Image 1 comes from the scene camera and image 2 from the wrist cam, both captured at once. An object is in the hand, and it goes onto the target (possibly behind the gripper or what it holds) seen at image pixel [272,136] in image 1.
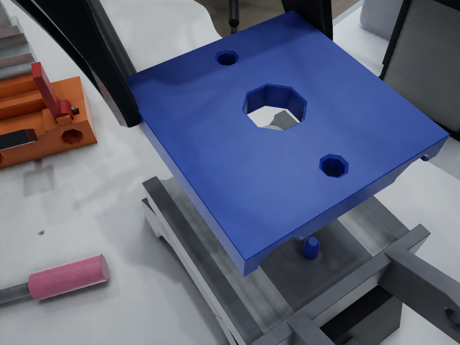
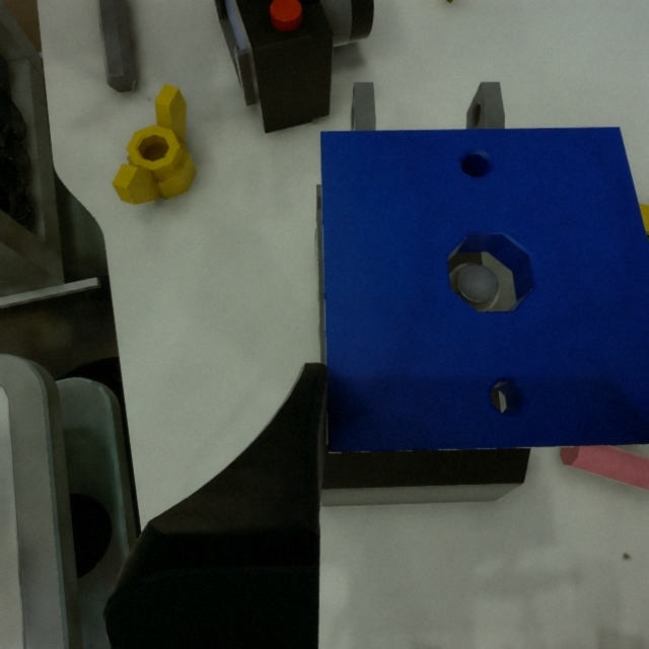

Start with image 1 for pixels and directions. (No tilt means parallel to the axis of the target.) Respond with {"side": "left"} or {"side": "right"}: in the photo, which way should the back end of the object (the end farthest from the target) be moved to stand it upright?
{"side": "left"}
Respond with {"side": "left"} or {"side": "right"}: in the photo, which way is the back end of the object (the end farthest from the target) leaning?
{"side": "right"}
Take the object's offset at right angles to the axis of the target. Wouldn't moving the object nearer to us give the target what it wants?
Yes
